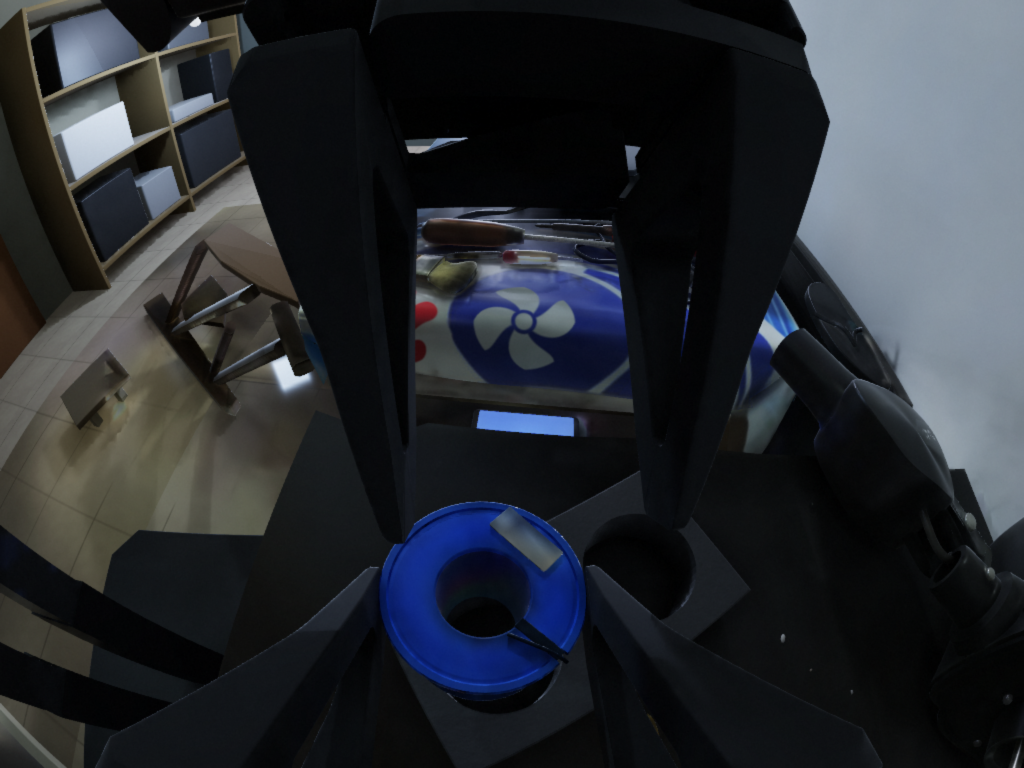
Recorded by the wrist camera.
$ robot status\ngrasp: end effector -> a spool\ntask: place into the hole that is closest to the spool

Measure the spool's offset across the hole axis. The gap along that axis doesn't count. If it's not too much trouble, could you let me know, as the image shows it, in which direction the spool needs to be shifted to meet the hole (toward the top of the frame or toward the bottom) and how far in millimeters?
Toward the bottom of the frame, 0.6 mm
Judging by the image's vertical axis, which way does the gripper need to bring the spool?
Down
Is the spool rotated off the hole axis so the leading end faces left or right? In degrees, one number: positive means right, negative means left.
-2
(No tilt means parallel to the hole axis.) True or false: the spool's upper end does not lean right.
false
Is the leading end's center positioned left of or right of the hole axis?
left
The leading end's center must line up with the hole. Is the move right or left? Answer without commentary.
right
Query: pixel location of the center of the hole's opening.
x=496, y=650
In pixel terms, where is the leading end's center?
x=480, y=629
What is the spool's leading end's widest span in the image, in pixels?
149 px
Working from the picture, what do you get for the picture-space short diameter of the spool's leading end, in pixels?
138 px
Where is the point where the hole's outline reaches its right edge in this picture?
x=563, y=649
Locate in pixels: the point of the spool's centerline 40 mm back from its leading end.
x=483, y=593
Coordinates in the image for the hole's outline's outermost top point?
x=497, y=589
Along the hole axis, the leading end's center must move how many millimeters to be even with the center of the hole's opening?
Unclear when looking along the axis: roughly 23 to 43 mm. A side view would settle it.
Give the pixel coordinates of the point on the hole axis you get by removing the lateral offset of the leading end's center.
x=496, y=631
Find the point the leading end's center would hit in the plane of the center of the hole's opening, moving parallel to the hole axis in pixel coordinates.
x=483, y=648
